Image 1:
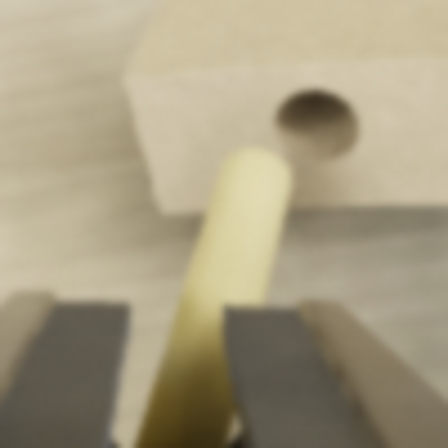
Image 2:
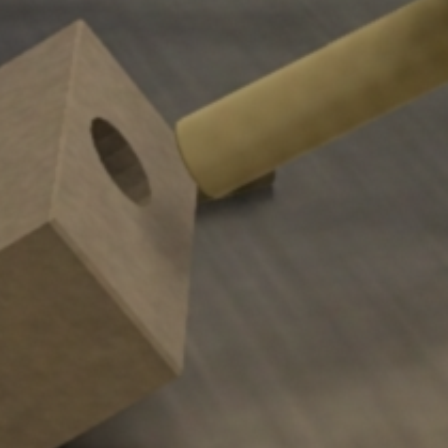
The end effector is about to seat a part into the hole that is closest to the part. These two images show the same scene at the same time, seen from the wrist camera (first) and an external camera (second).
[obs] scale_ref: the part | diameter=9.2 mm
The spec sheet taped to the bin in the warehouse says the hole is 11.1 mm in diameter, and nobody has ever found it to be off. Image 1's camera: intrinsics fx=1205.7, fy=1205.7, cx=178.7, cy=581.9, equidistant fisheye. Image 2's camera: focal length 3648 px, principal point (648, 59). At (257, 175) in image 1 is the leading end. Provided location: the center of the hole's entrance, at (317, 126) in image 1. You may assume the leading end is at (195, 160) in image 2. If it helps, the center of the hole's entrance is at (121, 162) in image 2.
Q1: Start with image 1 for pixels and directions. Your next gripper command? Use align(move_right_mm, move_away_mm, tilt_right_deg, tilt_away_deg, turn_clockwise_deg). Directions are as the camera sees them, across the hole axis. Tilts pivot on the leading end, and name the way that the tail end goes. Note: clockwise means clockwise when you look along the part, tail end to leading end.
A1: align(6.0, -3.6, 0, -4, 0)
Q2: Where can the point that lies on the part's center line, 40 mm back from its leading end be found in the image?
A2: (192, 405)
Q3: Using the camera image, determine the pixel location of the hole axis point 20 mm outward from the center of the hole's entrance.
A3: (297, 212)
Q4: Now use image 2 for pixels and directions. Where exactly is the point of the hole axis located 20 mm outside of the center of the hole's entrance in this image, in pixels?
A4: (272, 71)
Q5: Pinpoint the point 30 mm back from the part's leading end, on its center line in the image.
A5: (439, 38)
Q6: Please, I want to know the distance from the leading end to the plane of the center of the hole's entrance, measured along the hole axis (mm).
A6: 9 mm
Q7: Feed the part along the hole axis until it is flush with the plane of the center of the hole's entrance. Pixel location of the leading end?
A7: (124, 202)
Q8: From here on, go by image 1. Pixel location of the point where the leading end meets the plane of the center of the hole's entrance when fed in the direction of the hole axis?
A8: (267, 136)
